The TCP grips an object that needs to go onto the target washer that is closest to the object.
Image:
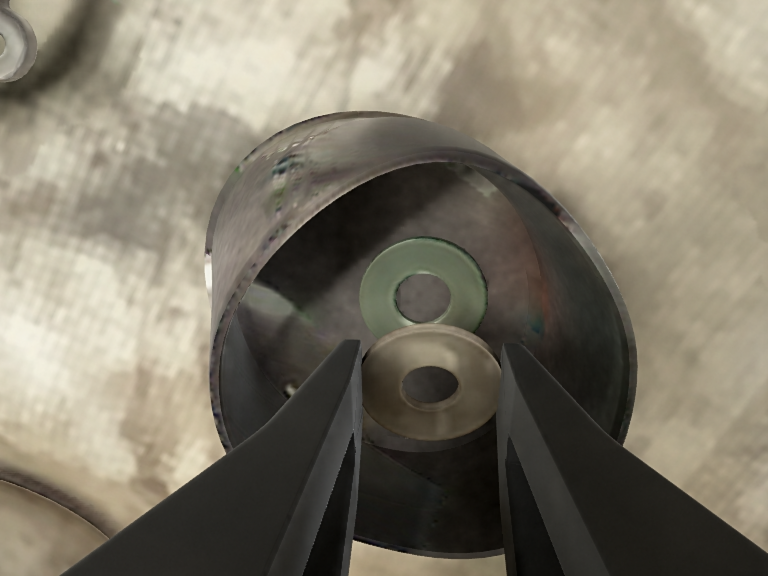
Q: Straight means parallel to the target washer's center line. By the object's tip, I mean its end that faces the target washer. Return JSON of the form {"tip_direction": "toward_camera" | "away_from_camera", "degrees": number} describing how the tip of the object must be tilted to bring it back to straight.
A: {"tip_direction": "away_from_camera", "degrees": 12}
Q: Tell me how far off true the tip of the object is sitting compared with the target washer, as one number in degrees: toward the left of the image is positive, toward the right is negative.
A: -2°
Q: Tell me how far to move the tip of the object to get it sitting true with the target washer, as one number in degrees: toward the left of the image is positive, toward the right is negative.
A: 2°
